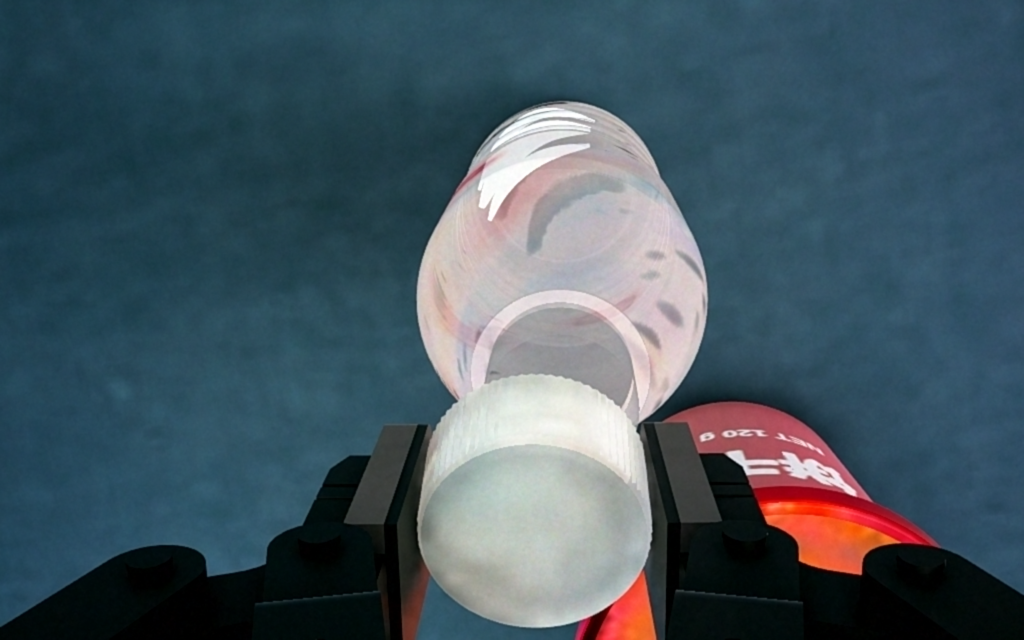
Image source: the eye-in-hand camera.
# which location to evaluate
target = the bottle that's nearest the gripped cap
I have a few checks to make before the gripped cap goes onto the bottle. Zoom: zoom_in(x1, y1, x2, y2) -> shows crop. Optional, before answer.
zoom_in(270, 150, 760, 640)
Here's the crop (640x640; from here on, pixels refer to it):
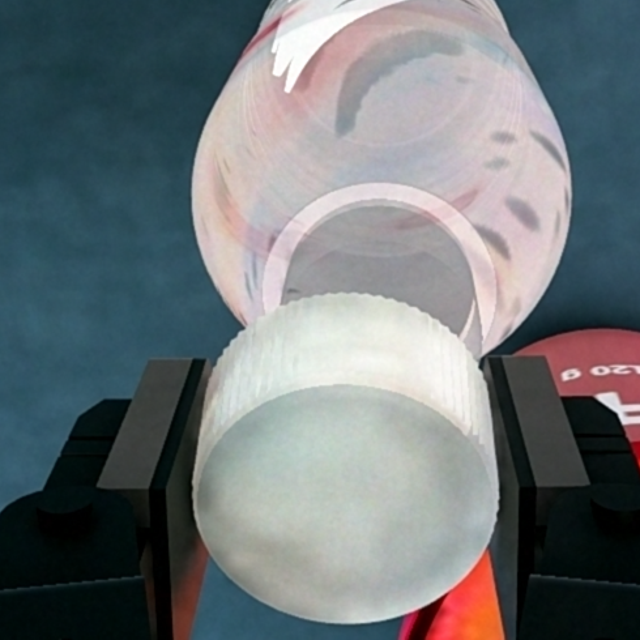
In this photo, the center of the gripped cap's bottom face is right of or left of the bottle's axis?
left
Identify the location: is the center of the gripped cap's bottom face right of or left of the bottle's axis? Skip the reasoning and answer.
left
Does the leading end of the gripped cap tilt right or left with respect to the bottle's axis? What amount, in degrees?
left, 1.0°
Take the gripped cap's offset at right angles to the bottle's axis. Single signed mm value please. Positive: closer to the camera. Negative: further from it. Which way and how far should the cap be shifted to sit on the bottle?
2.8
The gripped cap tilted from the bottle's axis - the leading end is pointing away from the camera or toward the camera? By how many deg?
toward, 10.9°
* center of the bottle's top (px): [379, 298]
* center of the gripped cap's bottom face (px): [347, 415]
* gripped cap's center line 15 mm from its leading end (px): [345, 495]
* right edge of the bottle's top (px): [498, 302]
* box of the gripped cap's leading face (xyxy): [204, 290, 490, 529]
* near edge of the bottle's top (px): [383, 182]
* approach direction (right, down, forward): [0.04, -0.27, 0.96]
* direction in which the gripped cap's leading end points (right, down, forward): [0.03, -0.45, 0.89]
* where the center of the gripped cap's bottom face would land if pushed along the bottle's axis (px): [353, 316]
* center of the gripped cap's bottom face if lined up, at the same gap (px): [377, 394]
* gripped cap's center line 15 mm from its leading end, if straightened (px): [343, 471]
